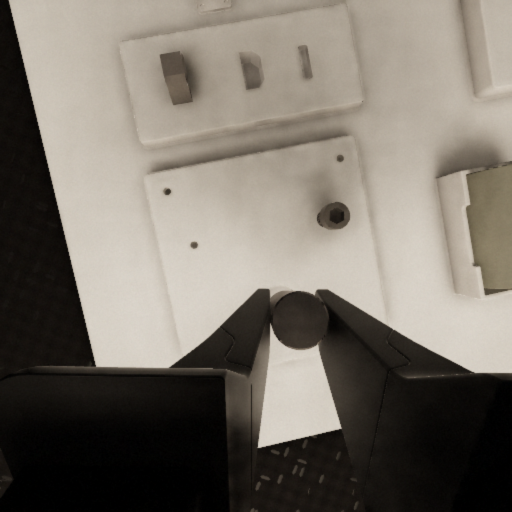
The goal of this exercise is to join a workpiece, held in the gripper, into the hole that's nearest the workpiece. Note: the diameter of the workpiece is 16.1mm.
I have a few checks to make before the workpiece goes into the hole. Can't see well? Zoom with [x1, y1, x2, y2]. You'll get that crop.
[180, 220, 340, 380]
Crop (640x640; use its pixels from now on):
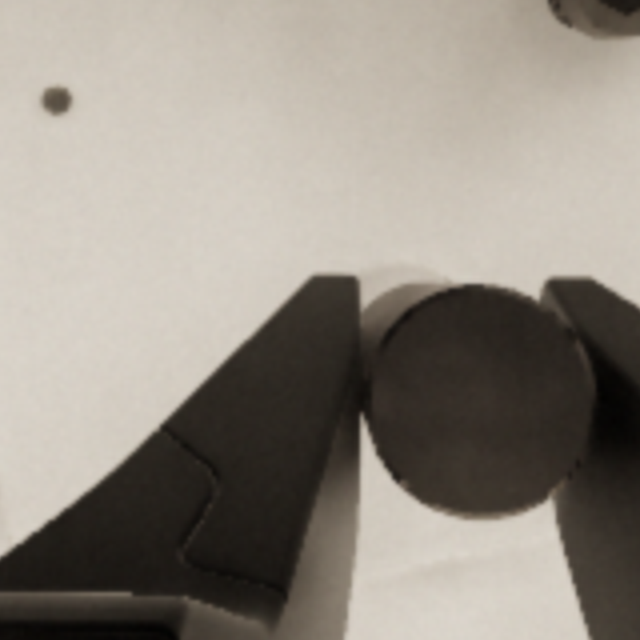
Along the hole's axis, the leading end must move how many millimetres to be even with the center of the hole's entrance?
Hard to tell from nearly end-on: roughly 19 to 37 mm. A look from the side would help.
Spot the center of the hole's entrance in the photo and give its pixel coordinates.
x=399, y=323
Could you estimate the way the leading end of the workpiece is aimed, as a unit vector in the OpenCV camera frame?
[0.01, 0.10, 0.99]
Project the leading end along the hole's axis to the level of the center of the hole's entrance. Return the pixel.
x=388, y=307
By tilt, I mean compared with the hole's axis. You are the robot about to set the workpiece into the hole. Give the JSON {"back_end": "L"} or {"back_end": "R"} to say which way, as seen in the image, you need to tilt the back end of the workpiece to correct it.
{"back_end": "R"}
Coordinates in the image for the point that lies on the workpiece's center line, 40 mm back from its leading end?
x=466, y=390
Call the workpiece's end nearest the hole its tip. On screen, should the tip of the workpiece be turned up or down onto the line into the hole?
up
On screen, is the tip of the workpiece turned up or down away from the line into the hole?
down
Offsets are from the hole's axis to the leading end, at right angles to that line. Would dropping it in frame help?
Yes
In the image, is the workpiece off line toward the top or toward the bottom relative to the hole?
Toward the top
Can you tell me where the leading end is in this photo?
x=422, y=357
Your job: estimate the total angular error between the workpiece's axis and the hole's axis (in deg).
10°
